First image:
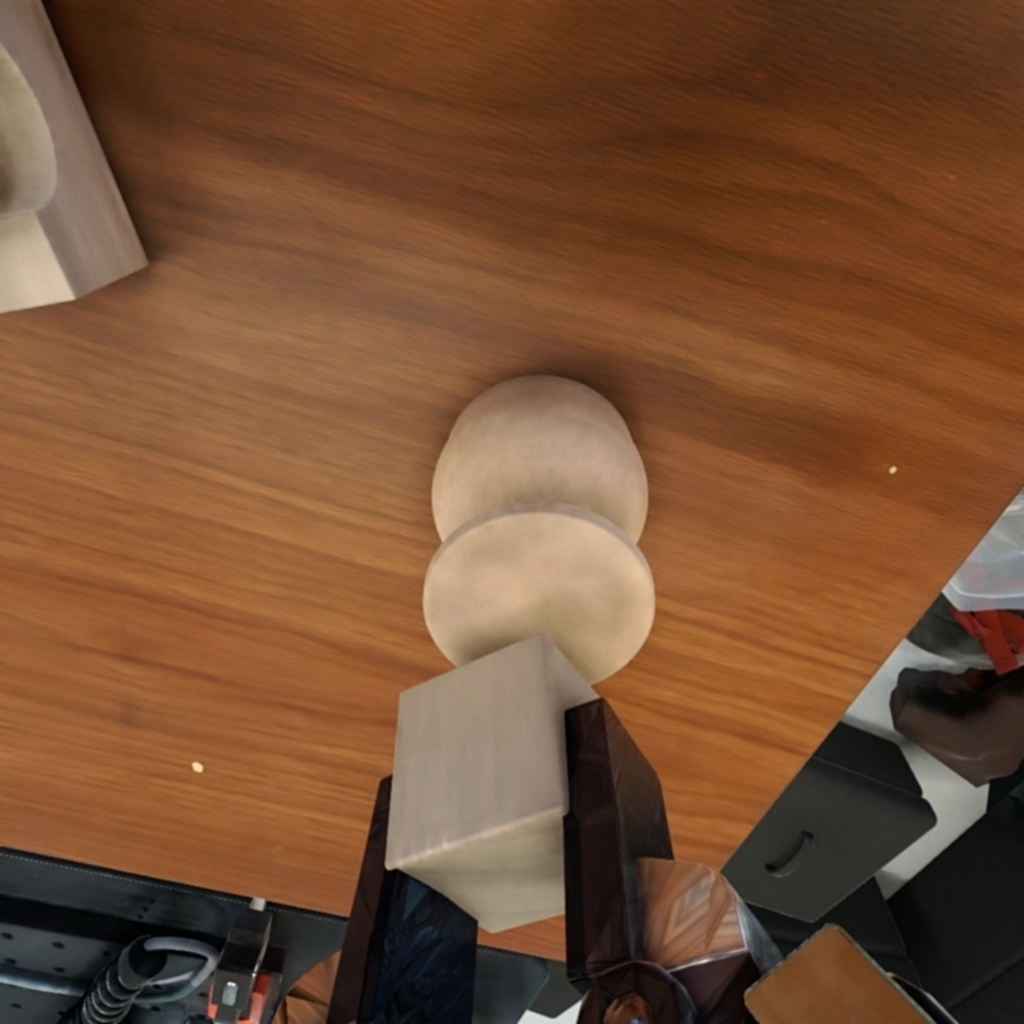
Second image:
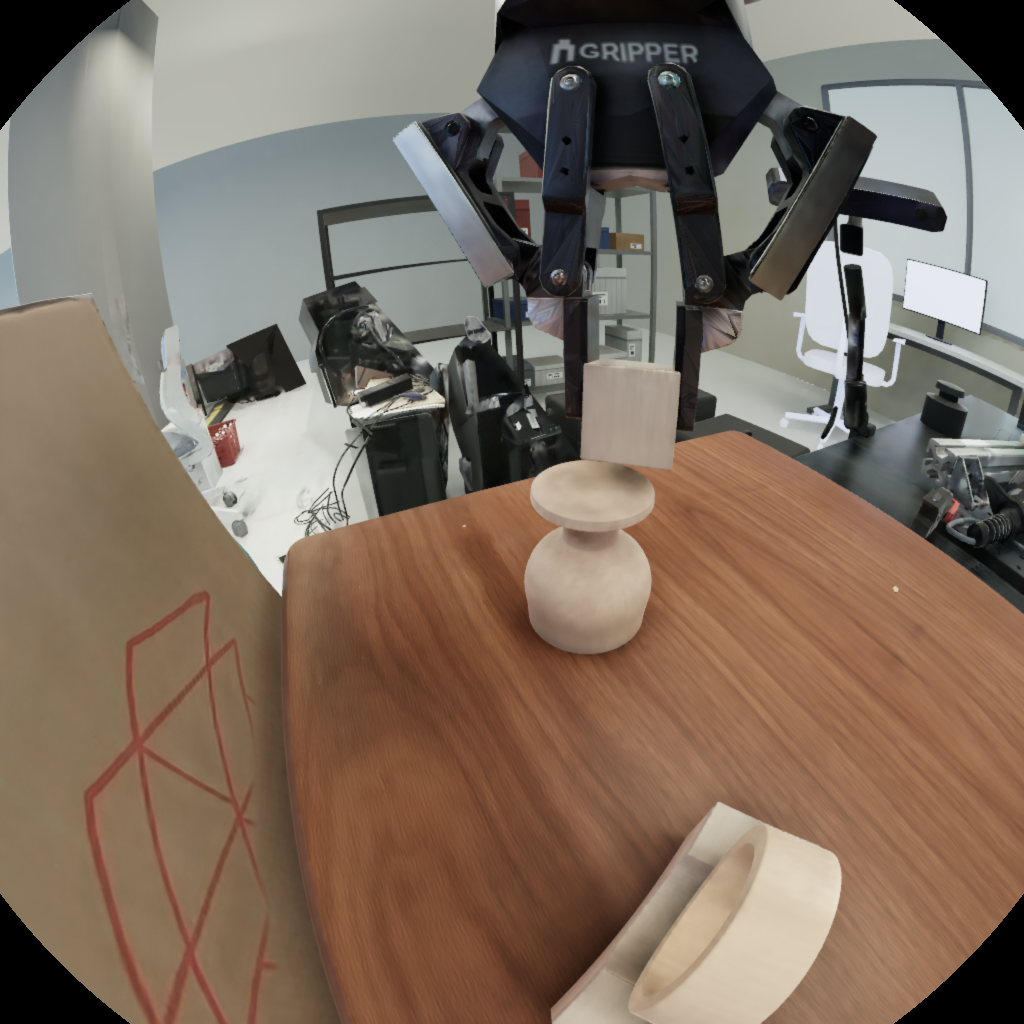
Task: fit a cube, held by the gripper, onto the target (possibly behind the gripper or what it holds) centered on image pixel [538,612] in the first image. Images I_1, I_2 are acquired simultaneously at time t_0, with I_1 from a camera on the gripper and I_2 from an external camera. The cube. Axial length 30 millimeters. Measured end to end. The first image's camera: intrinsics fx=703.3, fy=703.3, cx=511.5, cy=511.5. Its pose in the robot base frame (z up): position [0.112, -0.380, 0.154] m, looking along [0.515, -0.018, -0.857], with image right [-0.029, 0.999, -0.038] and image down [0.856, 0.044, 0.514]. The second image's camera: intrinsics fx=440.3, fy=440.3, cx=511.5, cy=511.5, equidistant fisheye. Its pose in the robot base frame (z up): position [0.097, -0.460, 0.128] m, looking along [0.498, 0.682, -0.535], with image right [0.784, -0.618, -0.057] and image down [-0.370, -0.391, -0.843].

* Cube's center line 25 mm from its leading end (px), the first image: (518, 848)
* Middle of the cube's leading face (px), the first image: (512, 705)
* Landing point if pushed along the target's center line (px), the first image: (514, 669)
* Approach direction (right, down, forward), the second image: [0.06, 0.84, 0.54]
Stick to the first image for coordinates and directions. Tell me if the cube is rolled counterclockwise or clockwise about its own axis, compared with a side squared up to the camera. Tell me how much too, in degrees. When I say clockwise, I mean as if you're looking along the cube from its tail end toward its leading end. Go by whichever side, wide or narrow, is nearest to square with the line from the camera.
Counterclockwise, 29°
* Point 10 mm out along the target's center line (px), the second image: (593, 458)
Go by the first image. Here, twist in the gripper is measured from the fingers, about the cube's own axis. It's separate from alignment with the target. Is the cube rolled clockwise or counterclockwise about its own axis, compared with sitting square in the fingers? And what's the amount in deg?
0°
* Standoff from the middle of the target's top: 8.9 mm
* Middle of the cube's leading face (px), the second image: (630, 453)
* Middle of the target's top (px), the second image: (592, 486)
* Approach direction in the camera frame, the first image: [0.04, -0.51, 0.86]
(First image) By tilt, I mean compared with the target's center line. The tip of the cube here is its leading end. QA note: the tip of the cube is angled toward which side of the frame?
Left
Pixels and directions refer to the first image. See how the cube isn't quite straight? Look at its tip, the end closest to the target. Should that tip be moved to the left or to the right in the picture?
Right
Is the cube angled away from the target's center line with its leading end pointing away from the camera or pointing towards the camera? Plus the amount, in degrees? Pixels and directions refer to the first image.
Towards, 8°
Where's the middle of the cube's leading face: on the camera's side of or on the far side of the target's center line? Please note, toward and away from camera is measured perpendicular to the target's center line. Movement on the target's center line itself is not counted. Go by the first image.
Far side
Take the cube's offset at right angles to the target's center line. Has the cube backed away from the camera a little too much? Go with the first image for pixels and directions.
Yes
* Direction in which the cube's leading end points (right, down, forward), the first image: [-0.04, -0.63, 0.78]
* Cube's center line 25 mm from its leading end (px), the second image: (635, 378)
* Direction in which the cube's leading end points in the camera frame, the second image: [-0.01, 0.91, 0.41]
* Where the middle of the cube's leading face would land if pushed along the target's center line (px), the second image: (628, 477)
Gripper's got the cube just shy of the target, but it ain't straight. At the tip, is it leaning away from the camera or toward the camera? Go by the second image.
Toward
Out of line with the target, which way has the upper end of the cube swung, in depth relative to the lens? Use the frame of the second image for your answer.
Away from the lens
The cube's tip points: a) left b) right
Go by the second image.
a
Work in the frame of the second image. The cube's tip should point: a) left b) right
b
